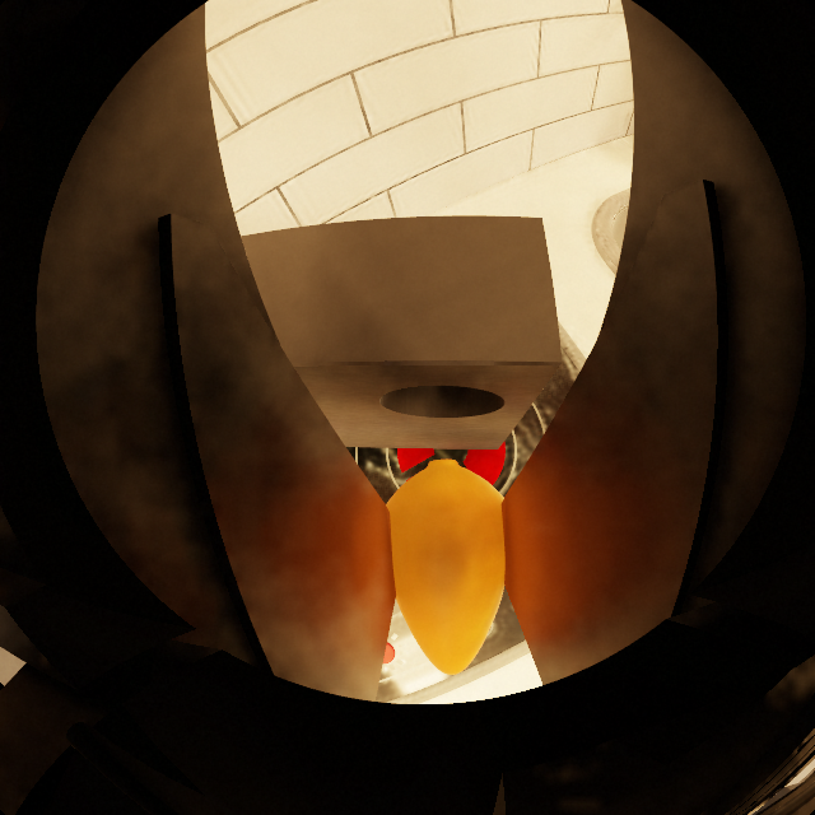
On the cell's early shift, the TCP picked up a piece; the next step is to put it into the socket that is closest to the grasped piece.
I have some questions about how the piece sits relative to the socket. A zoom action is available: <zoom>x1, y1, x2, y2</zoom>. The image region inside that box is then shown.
<zoom>280, 350, 670, 740</zoom>
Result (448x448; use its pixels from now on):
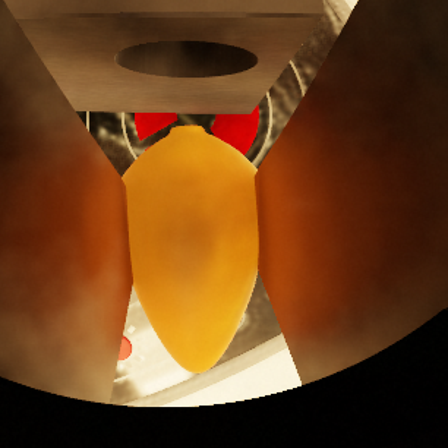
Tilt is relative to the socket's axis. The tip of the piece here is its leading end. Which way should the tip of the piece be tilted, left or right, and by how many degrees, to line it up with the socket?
Right, 5.3 degrees
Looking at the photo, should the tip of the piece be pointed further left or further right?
It should be pointed further right.
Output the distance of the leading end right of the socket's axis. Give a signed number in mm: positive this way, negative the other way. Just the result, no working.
0.3
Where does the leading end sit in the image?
(186, 126)
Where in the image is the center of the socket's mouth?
(186, 62)
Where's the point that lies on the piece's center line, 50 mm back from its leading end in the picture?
(198, 344)
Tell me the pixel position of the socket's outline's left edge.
(114, 60)
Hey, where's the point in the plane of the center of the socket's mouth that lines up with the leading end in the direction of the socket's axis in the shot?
(187, 63)
